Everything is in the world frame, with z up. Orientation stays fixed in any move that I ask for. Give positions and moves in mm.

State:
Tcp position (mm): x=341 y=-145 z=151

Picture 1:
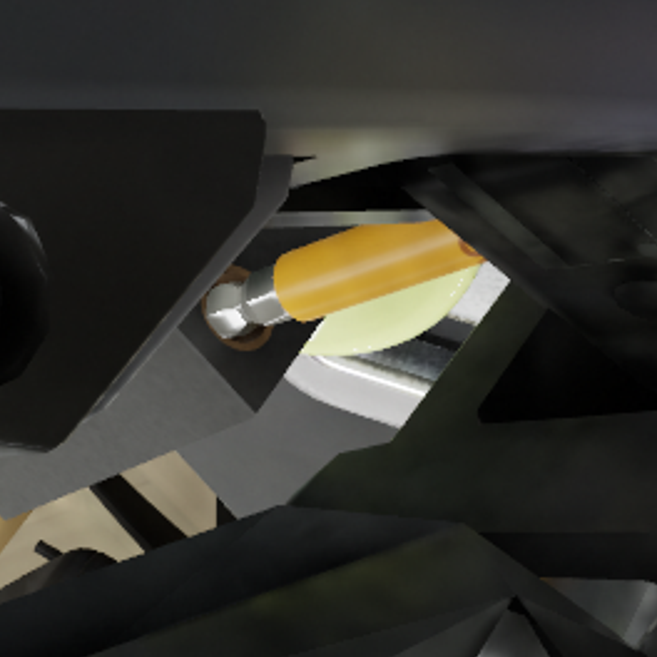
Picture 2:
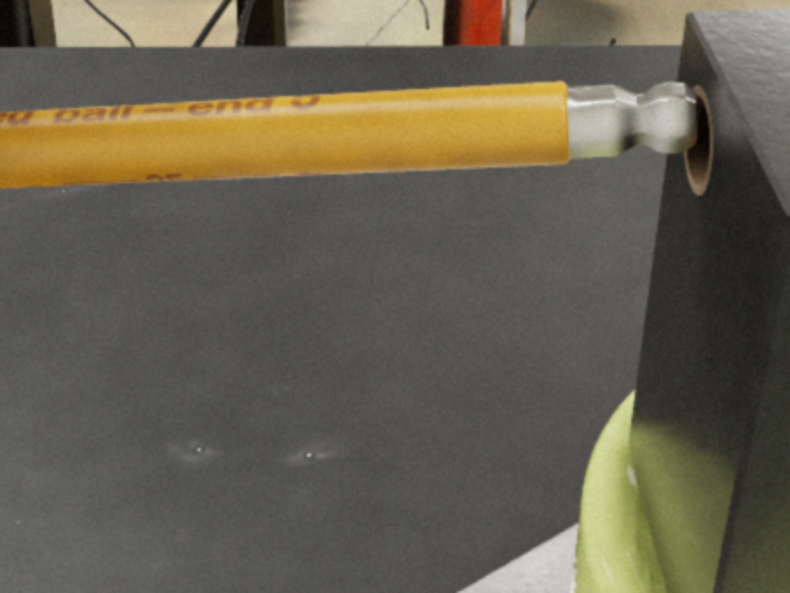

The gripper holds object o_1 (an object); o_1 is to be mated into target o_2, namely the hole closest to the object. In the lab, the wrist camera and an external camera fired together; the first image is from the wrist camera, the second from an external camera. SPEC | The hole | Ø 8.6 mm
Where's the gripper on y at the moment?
-145 mm
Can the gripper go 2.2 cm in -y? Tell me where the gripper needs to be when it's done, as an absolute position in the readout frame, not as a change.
x=341 y=-167 z=151
